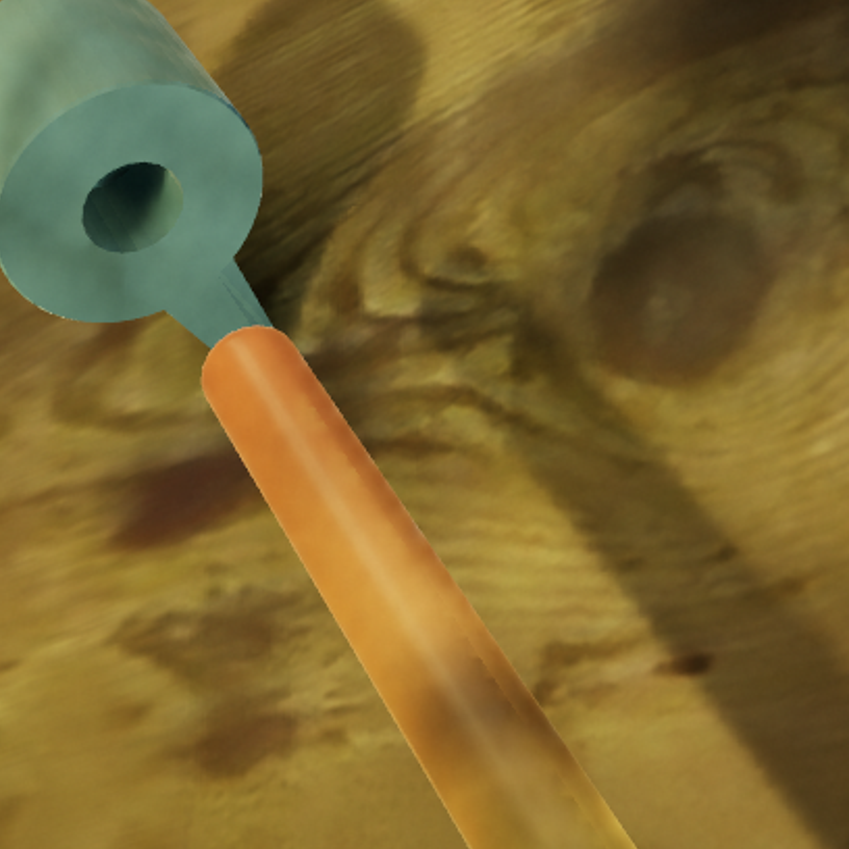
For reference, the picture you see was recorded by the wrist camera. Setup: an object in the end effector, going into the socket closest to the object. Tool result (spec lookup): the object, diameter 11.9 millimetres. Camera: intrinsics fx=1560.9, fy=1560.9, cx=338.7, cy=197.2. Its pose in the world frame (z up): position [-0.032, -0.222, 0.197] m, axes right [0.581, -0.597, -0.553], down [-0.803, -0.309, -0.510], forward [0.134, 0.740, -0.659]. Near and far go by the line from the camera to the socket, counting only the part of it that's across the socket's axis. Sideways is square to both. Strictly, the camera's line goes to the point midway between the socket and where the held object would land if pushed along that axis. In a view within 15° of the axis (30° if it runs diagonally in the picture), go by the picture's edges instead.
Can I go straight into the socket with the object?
Not yet. Move the object 1.6 mm left and 2.5 mm to the near side. Then push it straight in.
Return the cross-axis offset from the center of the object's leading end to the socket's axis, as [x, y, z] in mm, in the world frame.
[-0.9, 0.2, 2.8]
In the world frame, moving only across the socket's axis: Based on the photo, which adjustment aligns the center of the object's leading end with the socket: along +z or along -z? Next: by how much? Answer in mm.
2.8 mm +z
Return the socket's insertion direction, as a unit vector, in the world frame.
[0.27, 0.96, 0.00]
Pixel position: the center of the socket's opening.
(133, 208)
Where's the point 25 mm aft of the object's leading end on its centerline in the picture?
(329, 496)
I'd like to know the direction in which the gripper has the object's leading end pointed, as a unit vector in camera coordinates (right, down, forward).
[-0.42, -0.52, 0.74]
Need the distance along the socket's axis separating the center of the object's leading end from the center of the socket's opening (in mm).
32.4
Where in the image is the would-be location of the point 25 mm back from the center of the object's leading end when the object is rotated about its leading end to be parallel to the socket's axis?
(328, 495)
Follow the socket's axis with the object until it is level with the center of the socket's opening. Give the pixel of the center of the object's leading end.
(151, 214)
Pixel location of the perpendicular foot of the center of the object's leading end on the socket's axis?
(221, 351)
